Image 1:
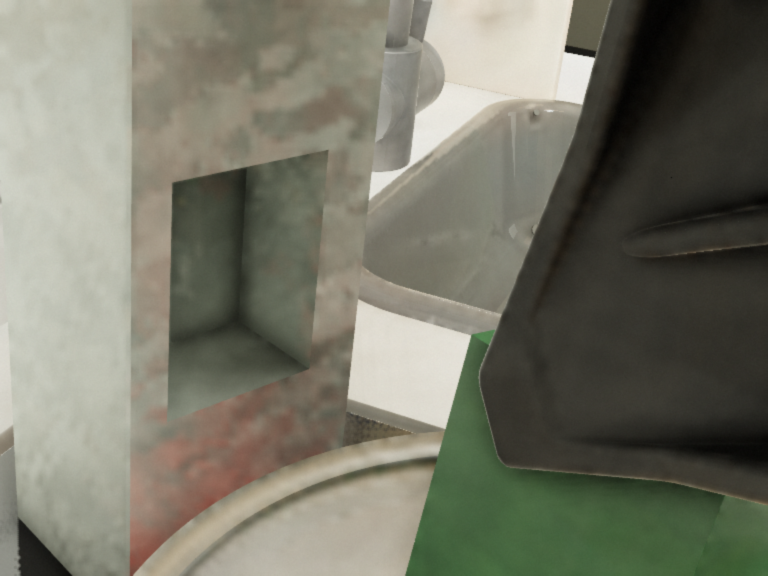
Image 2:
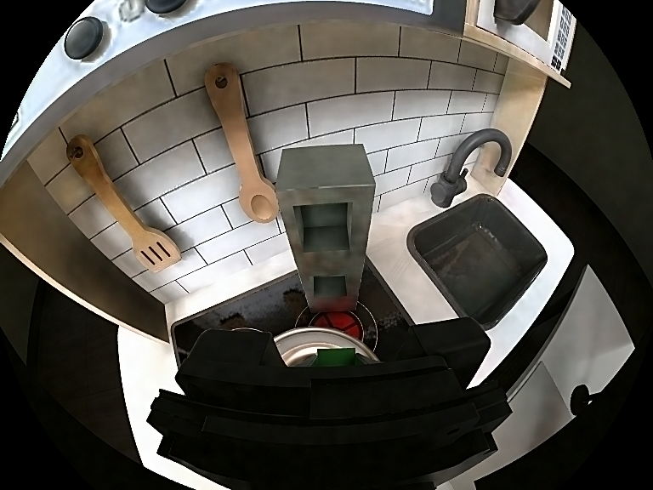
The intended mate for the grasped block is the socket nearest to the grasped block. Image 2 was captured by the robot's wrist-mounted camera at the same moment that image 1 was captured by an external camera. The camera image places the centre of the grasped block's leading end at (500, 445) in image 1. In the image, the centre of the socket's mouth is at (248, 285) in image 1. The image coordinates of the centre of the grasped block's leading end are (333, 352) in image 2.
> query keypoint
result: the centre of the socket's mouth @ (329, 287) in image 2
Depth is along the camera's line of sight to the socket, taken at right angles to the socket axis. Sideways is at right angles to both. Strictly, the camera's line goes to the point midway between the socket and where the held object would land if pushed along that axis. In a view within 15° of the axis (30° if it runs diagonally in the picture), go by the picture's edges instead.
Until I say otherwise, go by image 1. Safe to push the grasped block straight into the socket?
Not yet. Turn the grasped block 8° anticlockwise, as seen from its tail end. Then push it straight in.
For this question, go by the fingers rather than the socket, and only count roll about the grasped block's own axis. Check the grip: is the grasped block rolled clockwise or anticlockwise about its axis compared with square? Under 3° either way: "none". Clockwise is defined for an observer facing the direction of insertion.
Clockwise
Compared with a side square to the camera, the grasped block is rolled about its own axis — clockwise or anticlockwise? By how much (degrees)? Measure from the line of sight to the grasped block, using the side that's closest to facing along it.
Anticlockwise, 32°
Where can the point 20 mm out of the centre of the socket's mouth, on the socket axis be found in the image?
(324, 334)
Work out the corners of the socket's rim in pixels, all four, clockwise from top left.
(172, 182), (328, 149), (309, 368), (167, 422)
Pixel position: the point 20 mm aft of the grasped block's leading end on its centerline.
(615, 524)
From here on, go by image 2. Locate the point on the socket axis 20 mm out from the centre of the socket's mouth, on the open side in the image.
(330, 308)
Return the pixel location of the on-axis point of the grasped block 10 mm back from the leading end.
(333, 364)
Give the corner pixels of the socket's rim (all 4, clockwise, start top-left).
(308, 276), (348, 274), (346, 295), (313, 297)
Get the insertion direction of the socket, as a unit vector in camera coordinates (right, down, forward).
[-0.04, -0.81, 0.59]
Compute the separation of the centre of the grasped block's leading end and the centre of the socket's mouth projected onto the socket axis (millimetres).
57.1 mm
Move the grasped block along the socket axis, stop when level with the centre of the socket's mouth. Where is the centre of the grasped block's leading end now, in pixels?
(329, 287)
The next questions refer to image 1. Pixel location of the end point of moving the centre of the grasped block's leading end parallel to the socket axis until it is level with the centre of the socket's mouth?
(249, 284)
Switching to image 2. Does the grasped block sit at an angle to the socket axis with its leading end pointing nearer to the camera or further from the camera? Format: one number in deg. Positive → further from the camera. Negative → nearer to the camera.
-1
